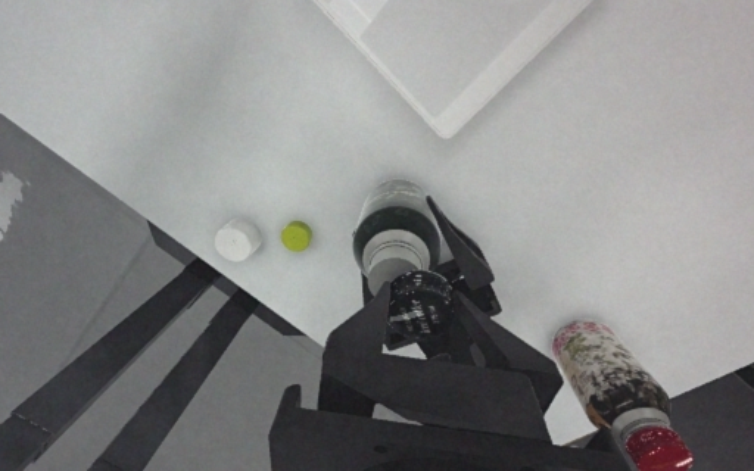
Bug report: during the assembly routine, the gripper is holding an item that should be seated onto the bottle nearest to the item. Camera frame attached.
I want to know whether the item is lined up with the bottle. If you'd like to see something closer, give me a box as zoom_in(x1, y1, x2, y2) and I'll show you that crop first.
zoom_in(320, 170, 510, 360)
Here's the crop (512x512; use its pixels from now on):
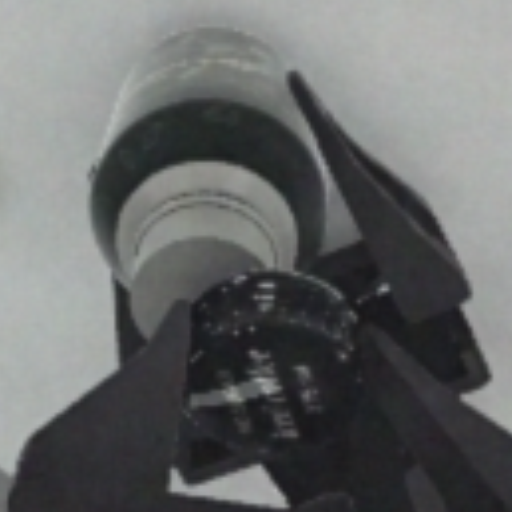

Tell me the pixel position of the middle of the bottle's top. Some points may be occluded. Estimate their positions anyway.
(203, 302)

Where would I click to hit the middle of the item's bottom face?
(267, 331)

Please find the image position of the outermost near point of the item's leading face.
(268, 264)

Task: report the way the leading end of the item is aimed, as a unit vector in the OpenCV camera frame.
[0.07, -0.56, 0.83]

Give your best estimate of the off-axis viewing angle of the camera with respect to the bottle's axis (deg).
32.4°

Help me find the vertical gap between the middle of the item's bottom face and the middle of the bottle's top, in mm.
4.3 mm

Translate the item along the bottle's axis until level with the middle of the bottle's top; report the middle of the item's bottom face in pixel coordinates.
(267, 320)

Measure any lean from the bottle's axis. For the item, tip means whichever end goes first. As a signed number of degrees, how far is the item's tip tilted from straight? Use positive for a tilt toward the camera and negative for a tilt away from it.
+9.6°

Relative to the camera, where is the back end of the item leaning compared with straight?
Away from the camera

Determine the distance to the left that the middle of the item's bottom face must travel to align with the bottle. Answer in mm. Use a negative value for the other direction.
14.2

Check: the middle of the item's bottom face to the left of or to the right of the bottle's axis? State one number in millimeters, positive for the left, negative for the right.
-14.2

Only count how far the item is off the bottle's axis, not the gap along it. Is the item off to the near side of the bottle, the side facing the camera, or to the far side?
far

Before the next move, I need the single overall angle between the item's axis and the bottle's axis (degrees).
9.6°
